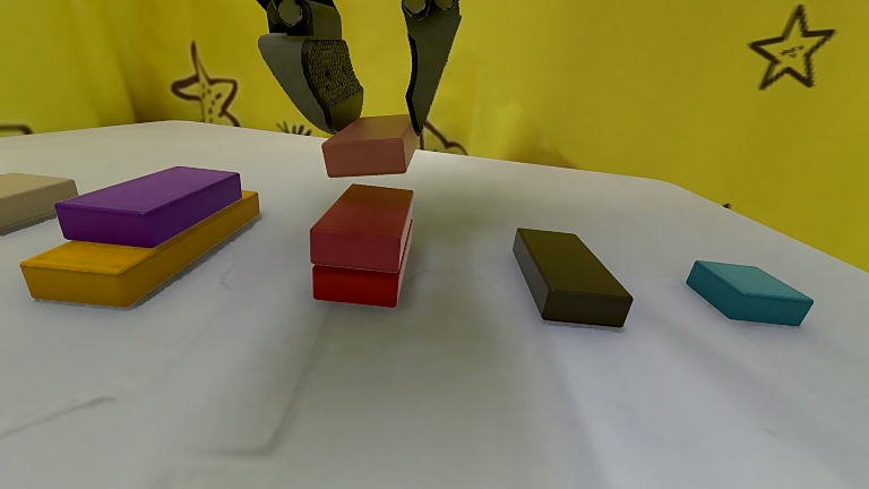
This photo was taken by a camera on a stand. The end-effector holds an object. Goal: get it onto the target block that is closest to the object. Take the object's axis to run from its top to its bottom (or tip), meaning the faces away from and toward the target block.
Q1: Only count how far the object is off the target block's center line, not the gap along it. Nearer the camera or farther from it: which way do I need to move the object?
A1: Nearer the camera.

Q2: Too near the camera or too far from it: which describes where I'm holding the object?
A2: Too far from it.

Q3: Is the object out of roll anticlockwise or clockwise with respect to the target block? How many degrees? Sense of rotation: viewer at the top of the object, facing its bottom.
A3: Clockwise, 2°

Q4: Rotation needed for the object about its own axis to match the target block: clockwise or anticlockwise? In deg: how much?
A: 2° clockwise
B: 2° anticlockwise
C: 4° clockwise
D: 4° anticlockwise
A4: B

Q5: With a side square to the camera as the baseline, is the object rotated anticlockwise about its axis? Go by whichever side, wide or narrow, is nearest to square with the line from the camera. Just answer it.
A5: No

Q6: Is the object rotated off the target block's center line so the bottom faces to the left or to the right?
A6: Right

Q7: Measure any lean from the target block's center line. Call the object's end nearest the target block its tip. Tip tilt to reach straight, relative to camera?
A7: 2° toward the camera.

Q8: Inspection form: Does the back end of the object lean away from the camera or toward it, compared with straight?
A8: The back end leans 2° toward the camera.

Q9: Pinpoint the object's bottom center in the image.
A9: [381, 156]

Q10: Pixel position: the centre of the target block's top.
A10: [371, 205]

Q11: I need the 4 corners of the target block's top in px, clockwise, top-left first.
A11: [350, 182], [414, 189], [401, 239], [306, 229]

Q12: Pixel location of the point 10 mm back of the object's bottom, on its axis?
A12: [377, 132]

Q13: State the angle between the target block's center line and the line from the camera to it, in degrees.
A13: 72°

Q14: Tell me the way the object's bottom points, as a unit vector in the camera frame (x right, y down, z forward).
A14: [0.07, 0.88, 0.46]

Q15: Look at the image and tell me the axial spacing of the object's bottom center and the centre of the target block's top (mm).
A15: 14.7 mm

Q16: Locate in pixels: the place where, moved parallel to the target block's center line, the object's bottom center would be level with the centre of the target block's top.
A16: [379, 189]

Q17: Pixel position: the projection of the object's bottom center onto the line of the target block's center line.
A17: [373, 167]
